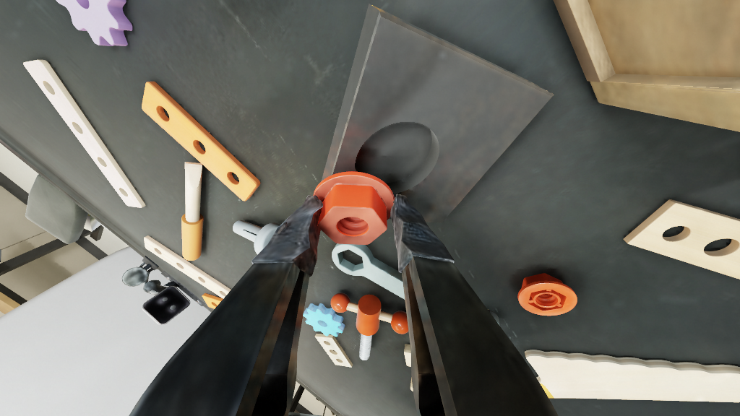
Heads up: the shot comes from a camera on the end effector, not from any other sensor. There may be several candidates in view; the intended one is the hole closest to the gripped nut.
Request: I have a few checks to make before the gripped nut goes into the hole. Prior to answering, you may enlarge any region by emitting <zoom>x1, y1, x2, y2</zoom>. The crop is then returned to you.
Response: <zoom>270, 80, 550, 360</zoom>
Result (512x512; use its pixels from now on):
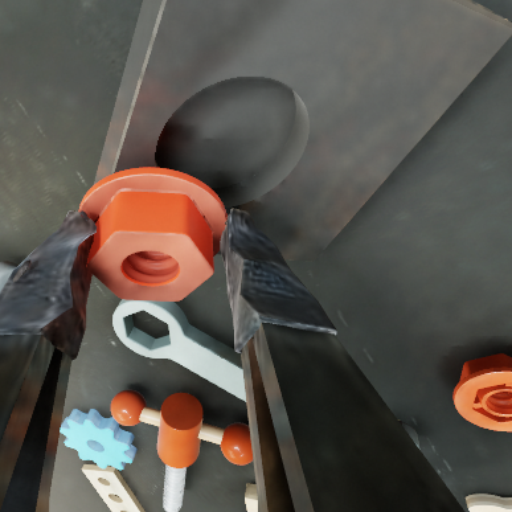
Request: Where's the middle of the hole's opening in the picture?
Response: (233, 151)
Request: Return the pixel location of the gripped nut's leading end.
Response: (153, 223)
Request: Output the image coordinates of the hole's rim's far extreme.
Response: (244, 203)
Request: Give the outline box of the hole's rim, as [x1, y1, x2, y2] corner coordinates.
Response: [155, 76, 309, 208]
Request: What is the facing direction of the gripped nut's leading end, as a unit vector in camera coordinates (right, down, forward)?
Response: [0.00, -0.75, 0.66]
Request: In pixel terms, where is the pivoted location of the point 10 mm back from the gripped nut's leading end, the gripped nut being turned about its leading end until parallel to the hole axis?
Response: (161, 256)
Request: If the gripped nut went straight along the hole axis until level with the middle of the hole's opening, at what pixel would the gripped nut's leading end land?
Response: (147, 195)
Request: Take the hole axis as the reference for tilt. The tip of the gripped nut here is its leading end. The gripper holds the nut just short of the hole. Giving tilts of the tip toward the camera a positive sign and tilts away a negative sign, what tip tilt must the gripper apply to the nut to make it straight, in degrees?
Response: +3.3°
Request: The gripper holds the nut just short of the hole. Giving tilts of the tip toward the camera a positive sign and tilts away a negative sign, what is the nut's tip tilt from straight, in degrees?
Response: -3.3°
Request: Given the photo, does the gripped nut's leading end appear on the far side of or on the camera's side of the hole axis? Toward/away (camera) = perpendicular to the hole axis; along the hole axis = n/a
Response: Far side
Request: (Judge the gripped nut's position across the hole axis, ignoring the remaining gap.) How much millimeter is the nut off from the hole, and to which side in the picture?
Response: 23.2 mm to the left
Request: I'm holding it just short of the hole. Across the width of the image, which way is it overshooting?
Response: To the left.
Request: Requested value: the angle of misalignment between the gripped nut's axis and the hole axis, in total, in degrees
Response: 12.2
